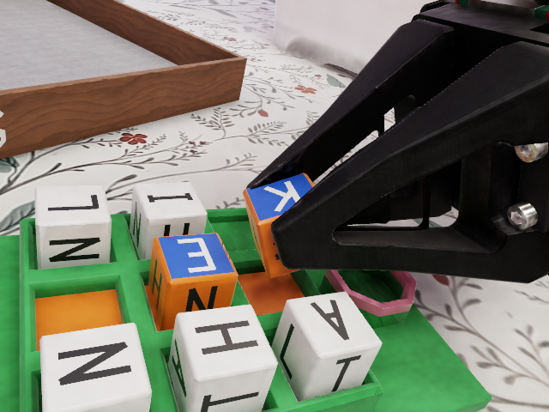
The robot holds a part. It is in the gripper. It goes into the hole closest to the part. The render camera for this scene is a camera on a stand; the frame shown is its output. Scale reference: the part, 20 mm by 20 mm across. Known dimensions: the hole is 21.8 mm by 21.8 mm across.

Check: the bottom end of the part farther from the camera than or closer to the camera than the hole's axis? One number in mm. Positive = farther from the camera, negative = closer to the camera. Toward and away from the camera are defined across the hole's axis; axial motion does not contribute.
-3

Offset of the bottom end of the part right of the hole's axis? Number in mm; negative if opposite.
+2

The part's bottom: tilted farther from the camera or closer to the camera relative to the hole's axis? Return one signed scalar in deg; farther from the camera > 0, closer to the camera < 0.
+6

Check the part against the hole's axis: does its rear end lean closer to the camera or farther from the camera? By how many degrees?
6° closer

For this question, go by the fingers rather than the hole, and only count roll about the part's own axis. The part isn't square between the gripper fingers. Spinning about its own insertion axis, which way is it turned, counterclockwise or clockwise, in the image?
clockwise

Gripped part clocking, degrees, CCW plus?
-6°

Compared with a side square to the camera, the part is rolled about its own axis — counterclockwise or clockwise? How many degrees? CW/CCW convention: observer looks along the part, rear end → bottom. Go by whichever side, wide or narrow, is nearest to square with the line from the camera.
10° counterclockwise

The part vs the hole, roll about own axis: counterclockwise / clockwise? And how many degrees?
9° clockwise

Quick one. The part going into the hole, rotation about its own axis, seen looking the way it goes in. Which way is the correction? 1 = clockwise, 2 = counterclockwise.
2

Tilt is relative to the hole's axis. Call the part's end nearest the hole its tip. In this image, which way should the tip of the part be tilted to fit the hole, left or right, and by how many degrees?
Left, 22 degrees

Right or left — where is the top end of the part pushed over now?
It is pushed over to the left.

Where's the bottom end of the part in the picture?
(292, 251)

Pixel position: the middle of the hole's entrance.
(275, 283)

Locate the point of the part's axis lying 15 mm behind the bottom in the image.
(285, 210)

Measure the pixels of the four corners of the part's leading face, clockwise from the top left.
(253, 241), (313, 224), (335, 261), (269, 281)

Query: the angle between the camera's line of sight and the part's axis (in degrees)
51

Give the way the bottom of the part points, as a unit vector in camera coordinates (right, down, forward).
[0.16, 0.82, 0.54]

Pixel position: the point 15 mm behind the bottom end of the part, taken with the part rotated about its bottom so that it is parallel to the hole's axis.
(305, 210)

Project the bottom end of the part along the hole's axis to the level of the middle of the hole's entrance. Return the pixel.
(280, 290)
